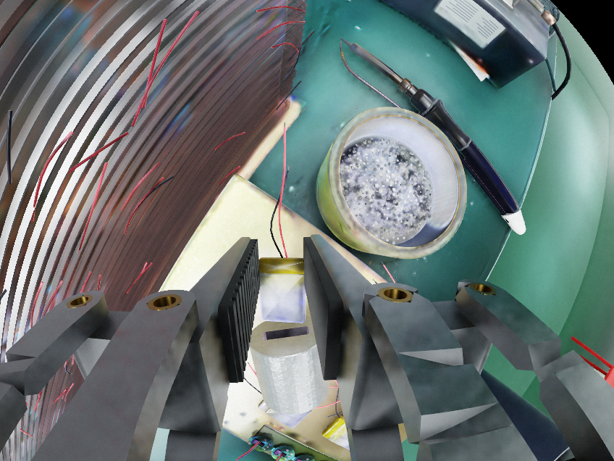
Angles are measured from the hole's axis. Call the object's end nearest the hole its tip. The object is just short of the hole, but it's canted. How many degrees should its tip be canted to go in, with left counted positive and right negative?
-7°
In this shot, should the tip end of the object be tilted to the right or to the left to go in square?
It should be tilted to the right.
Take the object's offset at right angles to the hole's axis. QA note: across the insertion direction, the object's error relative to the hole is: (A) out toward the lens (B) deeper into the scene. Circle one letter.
A
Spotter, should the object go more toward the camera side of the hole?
No
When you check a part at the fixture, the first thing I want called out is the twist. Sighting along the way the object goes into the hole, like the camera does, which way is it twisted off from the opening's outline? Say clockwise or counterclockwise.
clockwise
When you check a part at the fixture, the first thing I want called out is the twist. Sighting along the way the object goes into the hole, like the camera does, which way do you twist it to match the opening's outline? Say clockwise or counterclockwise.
counterclockwise
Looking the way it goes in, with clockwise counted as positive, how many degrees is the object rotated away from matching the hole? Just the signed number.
+11
